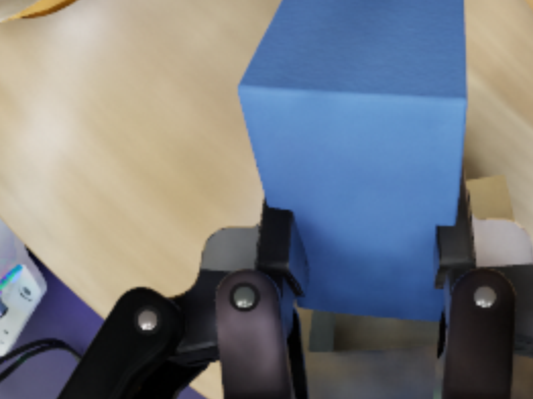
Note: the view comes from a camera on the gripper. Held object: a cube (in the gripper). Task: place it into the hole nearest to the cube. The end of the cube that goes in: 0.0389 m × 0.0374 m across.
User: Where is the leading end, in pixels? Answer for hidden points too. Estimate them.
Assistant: [377, 256]
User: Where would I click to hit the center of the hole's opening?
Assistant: [382, 286]
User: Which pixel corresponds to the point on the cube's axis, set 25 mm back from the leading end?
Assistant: [373, 201]
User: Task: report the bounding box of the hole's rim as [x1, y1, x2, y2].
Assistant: [307, 222, 459, 352]
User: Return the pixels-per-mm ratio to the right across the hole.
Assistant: 3.3
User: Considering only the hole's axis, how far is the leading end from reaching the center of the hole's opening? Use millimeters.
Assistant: 17.5 mm
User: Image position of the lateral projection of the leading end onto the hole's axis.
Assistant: [370, 252]
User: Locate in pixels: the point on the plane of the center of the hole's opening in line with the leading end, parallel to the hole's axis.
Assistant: [389, 290]
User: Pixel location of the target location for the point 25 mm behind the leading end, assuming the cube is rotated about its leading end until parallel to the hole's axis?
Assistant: [356, 197]
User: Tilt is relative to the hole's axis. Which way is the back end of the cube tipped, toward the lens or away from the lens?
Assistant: Toward the lens
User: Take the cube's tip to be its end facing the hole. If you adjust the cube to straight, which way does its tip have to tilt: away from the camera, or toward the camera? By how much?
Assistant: Toward the camera, 6 degrees
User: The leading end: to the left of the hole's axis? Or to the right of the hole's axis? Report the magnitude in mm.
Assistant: 1.5 mm right
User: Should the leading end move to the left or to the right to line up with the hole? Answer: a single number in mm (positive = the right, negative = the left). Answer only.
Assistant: -1.5
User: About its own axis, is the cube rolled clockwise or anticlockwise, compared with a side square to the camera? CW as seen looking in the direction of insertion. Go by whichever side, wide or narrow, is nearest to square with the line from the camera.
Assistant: Clockwise
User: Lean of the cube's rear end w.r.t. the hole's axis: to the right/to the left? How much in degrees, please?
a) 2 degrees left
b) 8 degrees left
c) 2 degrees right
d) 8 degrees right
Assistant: d
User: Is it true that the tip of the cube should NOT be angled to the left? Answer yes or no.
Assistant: yes
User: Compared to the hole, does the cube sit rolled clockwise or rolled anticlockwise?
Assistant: Clockwise
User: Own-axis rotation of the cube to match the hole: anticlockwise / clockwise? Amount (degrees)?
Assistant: 6 degrees anticlockwise
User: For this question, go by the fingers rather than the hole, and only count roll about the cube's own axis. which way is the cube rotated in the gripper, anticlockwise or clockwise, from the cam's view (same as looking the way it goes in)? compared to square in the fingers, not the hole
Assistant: clockwise
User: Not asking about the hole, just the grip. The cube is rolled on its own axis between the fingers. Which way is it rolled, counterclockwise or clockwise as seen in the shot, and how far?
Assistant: Clockwise, 7°
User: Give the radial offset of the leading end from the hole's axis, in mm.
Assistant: 2.6
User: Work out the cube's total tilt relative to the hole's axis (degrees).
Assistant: 10
